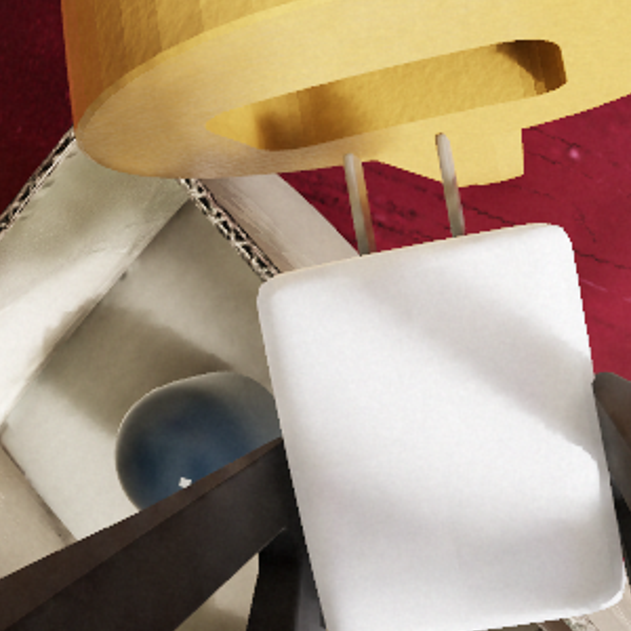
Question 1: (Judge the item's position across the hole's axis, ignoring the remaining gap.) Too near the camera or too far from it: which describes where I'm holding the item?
Too far from it.

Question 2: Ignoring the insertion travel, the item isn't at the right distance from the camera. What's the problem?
It's too far from the camera.

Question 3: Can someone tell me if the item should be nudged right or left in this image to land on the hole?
It should be nudged right.

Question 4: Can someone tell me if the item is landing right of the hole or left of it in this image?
It's landing left of it.

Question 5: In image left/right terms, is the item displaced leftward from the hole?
Yes
